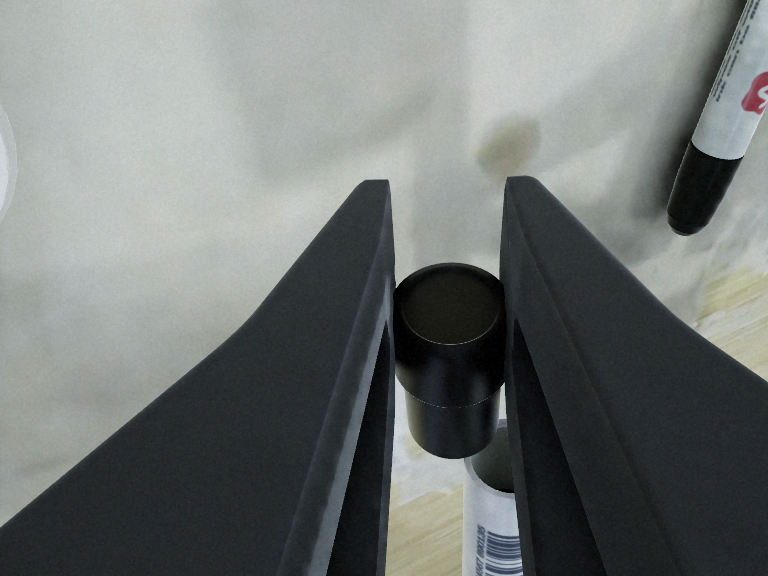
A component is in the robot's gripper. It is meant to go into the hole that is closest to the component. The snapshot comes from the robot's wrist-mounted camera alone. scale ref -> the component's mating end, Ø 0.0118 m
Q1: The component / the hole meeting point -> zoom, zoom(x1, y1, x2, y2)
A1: zoom(200, 166, 610, 576)
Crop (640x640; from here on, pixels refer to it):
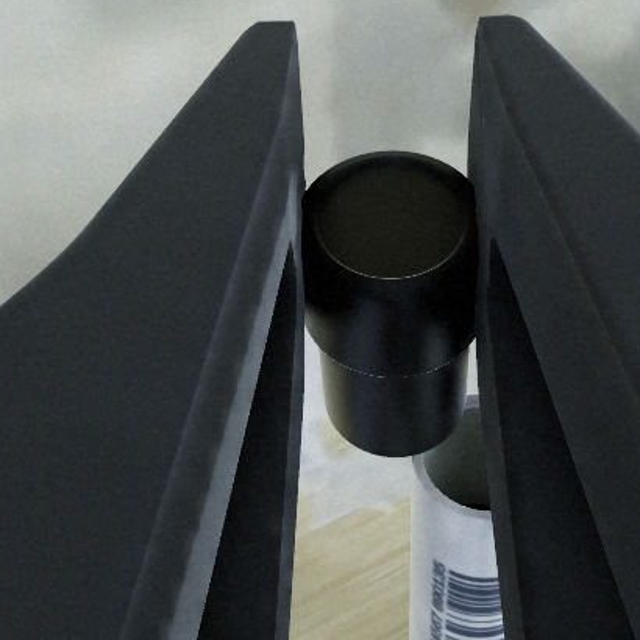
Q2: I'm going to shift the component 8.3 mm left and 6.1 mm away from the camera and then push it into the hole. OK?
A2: No. That move goes the wrong way. Swing the component's rear end 4 deg away from the camera, pivoting on its leading end. Move the component 8.3 mm right and 6.1 mm away from the camera. Then push it straight in.
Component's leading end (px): (394, 397)
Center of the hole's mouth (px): (485, 453)
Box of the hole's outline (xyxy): [422, 401, 549, 509]
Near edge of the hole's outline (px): (484, 510)
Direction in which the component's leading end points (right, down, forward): [0.08, 0.65, 0.76]
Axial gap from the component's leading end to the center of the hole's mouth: 16.9 mm
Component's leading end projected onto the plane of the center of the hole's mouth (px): (395, 502)
